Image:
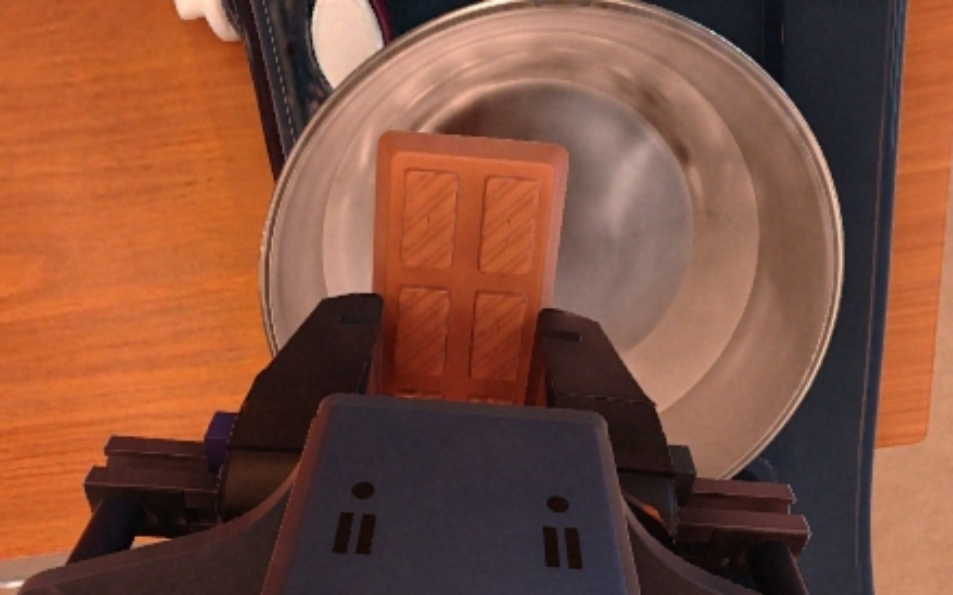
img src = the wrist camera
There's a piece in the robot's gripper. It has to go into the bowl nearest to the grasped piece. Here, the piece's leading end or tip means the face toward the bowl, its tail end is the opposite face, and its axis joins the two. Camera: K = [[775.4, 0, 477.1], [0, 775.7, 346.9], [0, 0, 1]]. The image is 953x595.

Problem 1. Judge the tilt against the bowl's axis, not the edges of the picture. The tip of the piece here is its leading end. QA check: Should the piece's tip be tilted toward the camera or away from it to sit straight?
The tip should be tilted 2° toward the camera.
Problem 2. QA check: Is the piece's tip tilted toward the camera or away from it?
The tip is tilted 2° away from the camera.
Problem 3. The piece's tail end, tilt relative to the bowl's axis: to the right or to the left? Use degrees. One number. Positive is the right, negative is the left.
1
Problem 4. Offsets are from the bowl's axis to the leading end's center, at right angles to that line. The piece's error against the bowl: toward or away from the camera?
Toward
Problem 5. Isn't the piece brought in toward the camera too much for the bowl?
Yes
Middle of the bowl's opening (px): (549, 306)
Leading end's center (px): (460, 313)
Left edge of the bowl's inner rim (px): (275, 329)
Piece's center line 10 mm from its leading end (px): (459, 331)
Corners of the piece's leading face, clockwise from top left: (378, 128), (570, 144), (530, 469), (366, 458)
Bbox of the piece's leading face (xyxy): [366, 128, 570, 469]
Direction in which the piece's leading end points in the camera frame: [-0.01, -0.36, 0.93]
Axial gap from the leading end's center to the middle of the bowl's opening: 5.5 mm
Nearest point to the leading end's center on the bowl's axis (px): (551, 316)
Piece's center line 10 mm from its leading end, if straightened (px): (459, 333)
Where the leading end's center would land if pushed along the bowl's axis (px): (461, 303)
